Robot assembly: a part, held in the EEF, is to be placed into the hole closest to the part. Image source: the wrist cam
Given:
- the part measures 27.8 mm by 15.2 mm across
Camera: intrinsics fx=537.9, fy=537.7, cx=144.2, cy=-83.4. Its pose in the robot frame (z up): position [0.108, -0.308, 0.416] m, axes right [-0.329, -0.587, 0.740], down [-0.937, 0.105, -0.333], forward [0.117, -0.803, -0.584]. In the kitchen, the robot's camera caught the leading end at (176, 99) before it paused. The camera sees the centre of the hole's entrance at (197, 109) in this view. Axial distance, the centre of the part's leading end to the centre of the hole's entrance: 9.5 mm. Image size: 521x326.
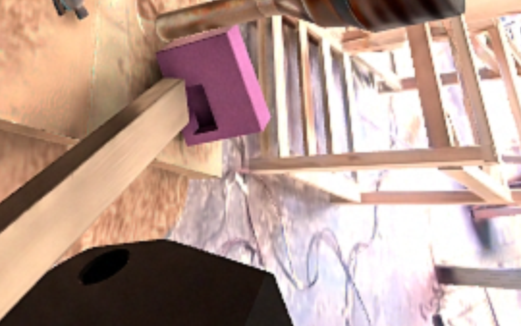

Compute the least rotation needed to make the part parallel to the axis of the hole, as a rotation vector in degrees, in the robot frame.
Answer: [1, 0, 0]
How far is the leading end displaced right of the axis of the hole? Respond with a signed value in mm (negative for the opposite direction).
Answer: -11
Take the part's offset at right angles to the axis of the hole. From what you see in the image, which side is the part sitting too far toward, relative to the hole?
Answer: The left
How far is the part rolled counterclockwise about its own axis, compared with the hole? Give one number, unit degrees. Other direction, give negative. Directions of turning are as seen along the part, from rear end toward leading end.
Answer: -13
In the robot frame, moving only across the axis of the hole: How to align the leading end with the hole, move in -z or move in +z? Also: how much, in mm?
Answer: +z, 8 mm
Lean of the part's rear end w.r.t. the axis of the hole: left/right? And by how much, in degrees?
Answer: left, 1 degree
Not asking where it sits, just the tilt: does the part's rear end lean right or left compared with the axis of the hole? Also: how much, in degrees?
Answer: left, 1 degree
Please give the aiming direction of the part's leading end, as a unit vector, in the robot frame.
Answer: [0.00, -0.98, -0.19]
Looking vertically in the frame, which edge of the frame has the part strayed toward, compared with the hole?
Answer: The top edge
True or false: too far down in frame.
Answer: False
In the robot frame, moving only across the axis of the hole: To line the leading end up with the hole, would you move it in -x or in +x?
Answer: -x
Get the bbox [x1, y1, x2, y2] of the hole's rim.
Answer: [178, 83, 218, 134]
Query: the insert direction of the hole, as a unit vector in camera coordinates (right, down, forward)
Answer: [0.42, -0.03, 0.91]
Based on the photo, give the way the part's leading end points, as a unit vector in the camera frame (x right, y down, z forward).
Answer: [0.43, -0.04, 0.90]
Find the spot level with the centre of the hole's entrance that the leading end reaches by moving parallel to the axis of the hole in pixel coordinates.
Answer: (181, 94)
